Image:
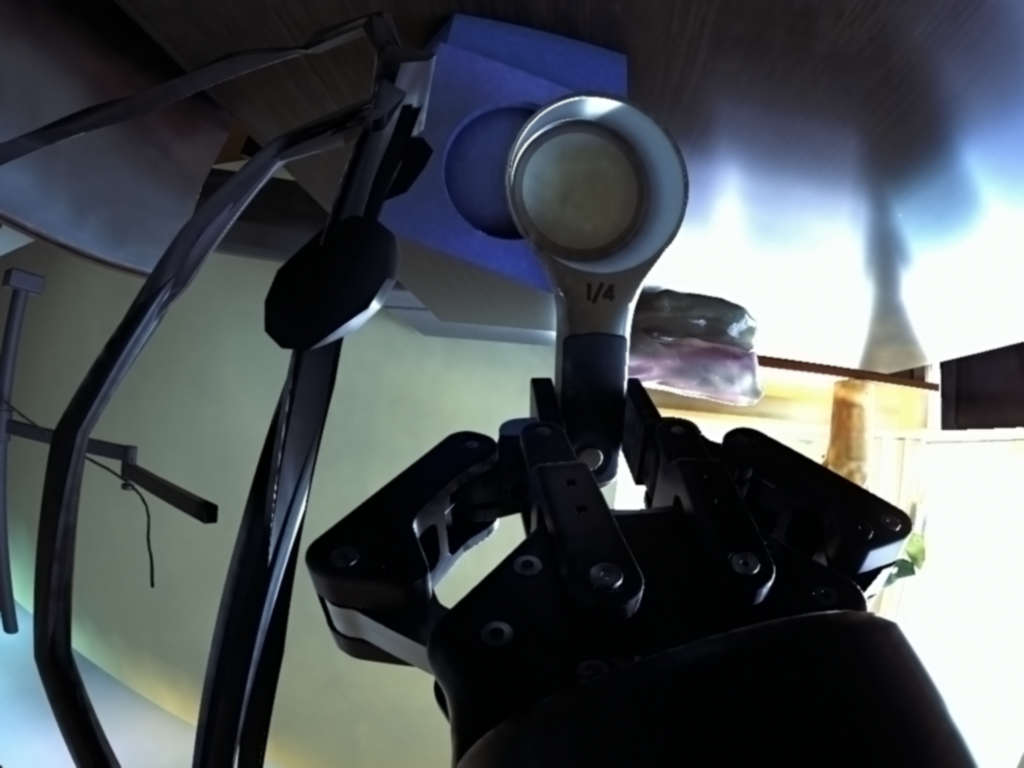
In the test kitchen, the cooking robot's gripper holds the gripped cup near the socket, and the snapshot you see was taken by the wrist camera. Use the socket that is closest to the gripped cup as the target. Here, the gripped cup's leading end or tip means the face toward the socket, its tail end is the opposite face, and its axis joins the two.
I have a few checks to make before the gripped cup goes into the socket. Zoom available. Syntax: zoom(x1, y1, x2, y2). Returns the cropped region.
zoom(350, 0, 730, 380)
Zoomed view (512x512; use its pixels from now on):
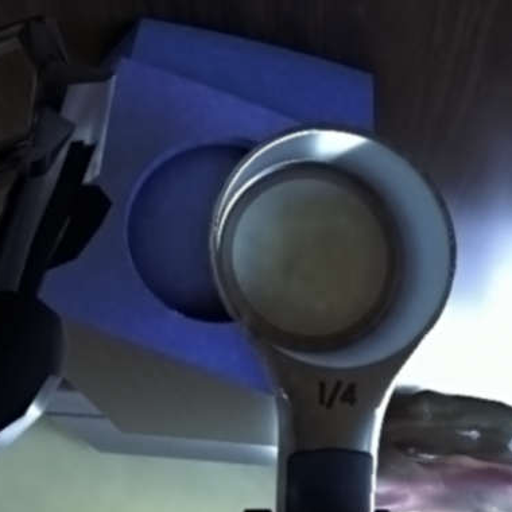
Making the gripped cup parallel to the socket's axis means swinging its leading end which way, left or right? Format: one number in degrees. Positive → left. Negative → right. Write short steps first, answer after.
Leading end at (311, 256)
20 mm back along its center line: (334, 248)
If it were straight, that would be at (328, 251)
The difference has a component of 5.9 px right
At about 4.2 px/mm, that's 5.9 / 4.2 = 1.4 mm
Its tail end leans asin(1.4 / 20) = 4° that way, so its leading end points left
Final answer: -4
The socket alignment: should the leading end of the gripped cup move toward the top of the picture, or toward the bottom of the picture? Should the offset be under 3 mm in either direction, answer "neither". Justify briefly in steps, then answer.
Leading end at (311, 256), socket at (222, 228)
Gap along the axis ≈ 17.1 mm
Pushed straight in, it lands at (299, 260)
Its miss has a component of 30.3 px toward the bottom of the picture
Scale that way ≈ 3.42 px/mm
Offset = 30.3 / 3.42 = 8.9 mm
Final answer: up
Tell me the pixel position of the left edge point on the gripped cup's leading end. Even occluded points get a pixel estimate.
(210, 253)
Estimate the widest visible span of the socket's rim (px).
196
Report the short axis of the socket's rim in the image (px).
188
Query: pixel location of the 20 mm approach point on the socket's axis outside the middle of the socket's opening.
(228, 219)
